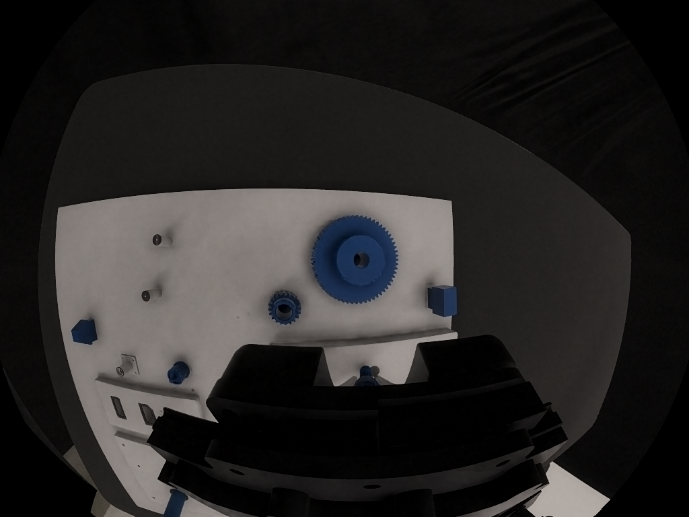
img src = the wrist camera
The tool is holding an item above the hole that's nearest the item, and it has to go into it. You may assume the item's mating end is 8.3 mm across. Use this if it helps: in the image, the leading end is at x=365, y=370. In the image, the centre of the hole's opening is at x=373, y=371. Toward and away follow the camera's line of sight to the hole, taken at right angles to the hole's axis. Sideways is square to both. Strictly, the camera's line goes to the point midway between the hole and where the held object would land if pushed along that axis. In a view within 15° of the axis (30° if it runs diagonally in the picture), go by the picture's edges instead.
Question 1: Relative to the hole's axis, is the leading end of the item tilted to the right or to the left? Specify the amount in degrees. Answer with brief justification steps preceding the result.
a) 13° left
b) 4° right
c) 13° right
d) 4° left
Leading end at x=365, y=370
20 mm back along its center line: x=366, y=383
If it were straight, that would be at x=374, y=382
The difference has a component of 6.9 px to the left
At about 1.54 px/mm, that's 6.9 / 1.54 = 4.5 mm
Its rear end leans asin(4.5 / 20) = 13° that way, so its leading end points to the right
Answer: c

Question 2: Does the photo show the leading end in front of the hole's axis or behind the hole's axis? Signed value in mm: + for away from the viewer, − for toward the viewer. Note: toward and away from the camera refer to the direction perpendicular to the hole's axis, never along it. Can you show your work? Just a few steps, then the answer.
Leading end at x=365, y=370, hole at x=373, y=371
Gap along the axis ≈ 3.5 mm
Pushed straight in, it lands at x=364, y=368
Its miss has a component of 8.2 px toward the viewer
Scale that way ≈ 1.13 px/mm
Offset = 8.2 / 1.13 = 7.3 mm
Answer: -7.3
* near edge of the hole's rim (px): x=370, y=367
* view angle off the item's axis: 26°
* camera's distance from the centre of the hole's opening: 19.1 cm
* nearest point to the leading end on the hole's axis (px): x=375, y=373
